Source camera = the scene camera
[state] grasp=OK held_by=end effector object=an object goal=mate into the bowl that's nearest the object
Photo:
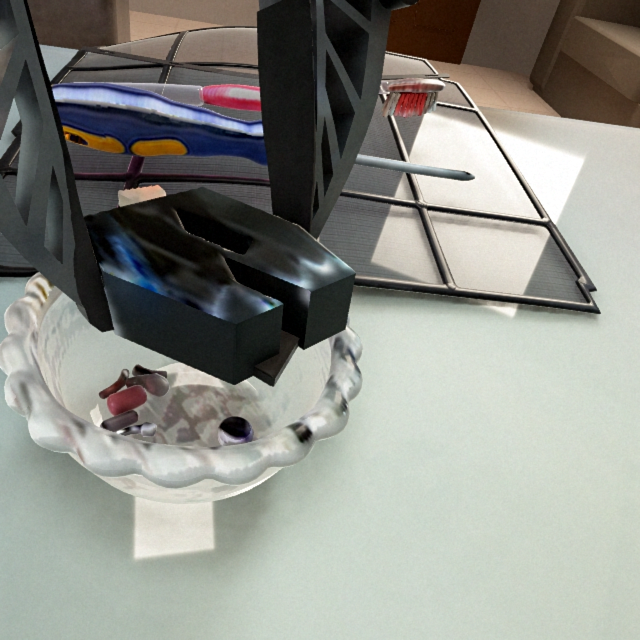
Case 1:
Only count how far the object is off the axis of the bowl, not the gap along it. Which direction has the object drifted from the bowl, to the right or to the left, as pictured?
It has drifted to the right.
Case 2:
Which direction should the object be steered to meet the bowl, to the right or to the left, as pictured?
It should be steered to the left.
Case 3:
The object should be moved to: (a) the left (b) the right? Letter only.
a
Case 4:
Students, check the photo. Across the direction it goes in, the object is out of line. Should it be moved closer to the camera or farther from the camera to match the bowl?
Farther
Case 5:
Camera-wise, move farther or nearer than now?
Farther
